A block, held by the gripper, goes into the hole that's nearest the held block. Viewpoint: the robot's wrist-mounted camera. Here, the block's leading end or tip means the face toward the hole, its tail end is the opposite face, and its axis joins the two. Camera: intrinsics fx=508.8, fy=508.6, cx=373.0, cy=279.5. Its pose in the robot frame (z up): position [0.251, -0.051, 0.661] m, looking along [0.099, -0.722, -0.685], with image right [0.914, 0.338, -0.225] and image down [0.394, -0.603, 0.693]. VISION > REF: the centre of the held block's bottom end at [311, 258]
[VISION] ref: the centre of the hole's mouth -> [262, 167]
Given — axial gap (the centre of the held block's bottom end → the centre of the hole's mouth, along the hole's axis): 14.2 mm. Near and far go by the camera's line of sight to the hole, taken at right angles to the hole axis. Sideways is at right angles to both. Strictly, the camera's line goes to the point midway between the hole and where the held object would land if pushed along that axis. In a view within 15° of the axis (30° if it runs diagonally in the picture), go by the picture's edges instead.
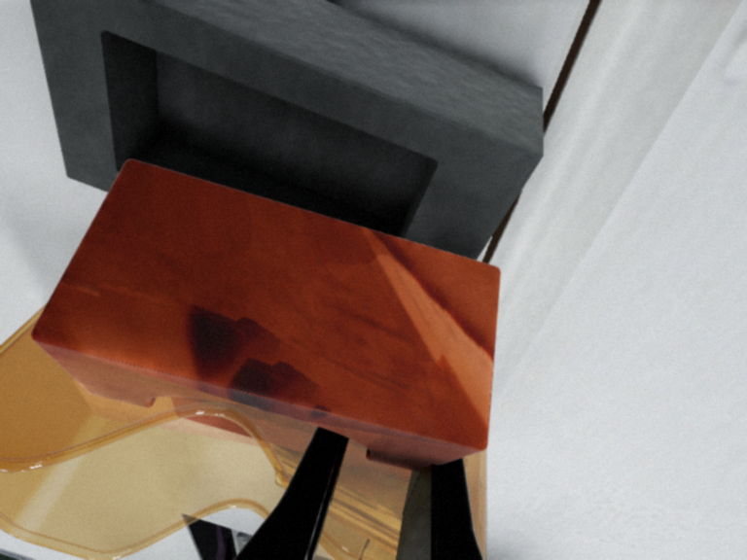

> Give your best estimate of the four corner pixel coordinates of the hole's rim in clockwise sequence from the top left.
[99, 28], [439, 161], [387, 274], [116, 172]

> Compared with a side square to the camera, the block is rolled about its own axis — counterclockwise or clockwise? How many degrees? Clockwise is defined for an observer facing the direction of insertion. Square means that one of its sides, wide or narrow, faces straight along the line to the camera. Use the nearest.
counterclockwise, 0.3°

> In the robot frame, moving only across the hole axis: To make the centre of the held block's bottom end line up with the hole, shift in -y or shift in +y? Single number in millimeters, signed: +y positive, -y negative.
3

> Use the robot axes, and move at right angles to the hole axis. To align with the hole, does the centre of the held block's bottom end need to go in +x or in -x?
-x

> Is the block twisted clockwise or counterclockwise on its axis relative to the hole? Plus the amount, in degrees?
clockwise, 0.6°

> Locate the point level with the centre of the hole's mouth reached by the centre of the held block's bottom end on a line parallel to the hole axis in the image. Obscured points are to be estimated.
[333, 210]

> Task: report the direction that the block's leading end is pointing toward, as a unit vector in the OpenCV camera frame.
[0.18, -0.86, 0.47]

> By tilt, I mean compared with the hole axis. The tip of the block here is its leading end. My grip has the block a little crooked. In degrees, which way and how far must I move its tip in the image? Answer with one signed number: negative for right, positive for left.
-9.3°

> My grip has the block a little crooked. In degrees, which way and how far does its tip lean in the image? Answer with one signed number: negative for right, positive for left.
9.3°

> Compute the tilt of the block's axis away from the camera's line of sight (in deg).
61.0°

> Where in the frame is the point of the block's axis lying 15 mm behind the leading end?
[289, 334]

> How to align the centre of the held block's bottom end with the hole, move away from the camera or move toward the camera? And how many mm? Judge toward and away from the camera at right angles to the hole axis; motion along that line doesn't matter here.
0 mm

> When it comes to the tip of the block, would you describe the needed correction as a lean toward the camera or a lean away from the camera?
Away

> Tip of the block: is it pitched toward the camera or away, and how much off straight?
Toward, 12.7°

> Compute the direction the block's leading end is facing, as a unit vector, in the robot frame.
[-0.13, 0.24, -0.96]

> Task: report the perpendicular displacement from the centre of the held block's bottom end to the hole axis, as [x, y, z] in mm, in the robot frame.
[-15.5, 2.6, 0.0]
